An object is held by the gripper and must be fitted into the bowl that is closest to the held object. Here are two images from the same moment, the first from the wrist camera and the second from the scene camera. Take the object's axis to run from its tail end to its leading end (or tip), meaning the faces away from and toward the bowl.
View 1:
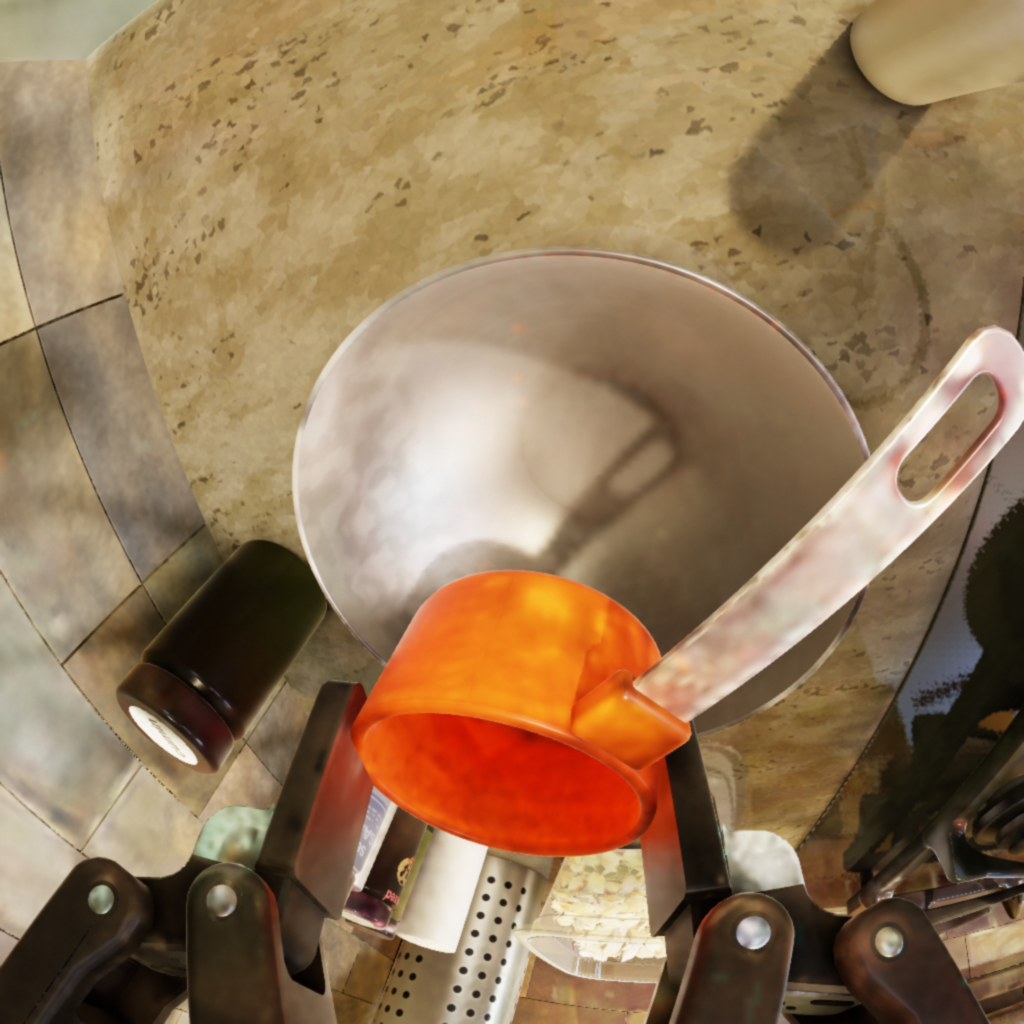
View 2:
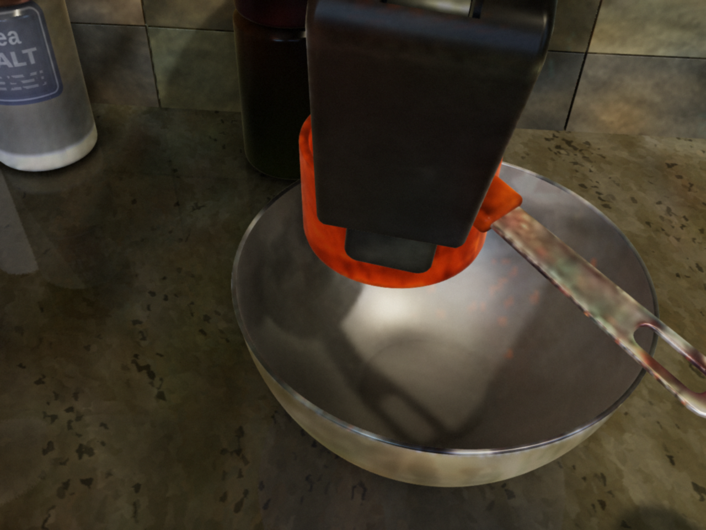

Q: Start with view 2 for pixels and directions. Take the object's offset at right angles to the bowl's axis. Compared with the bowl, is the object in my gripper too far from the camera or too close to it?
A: It's too far from the camera.

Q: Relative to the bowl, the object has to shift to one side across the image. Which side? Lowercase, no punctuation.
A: right

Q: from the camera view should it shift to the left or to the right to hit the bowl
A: to the right
